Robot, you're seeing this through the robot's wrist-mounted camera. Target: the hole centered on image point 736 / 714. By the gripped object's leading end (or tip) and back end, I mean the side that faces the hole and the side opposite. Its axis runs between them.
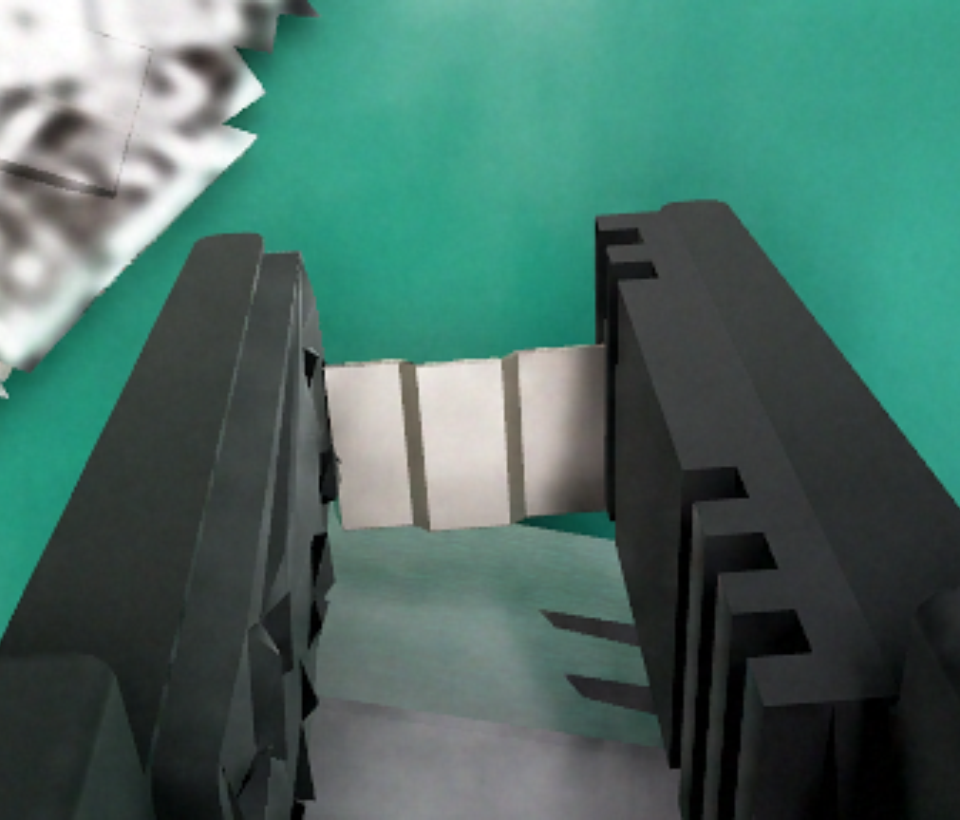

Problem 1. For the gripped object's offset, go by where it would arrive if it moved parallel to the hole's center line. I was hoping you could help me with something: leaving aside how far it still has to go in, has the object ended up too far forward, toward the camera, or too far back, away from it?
back
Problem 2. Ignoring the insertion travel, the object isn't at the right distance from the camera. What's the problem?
It's too far from the camera.
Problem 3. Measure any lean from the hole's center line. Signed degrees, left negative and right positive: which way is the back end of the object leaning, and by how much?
-11°
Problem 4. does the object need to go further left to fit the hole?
no
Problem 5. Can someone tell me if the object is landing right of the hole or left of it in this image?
It's landing left of it.
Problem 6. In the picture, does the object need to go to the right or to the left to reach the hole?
It needs to go to the right.
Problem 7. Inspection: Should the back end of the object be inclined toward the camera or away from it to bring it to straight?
The back end should be inclined 18° away from the camera.
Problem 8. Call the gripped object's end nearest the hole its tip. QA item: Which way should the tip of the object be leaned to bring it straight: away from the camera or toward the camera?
The tip should be leaned 18° toward the camera.
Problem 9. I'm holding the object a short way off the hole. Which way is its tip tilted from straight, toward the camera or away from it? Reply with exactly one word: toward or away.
away
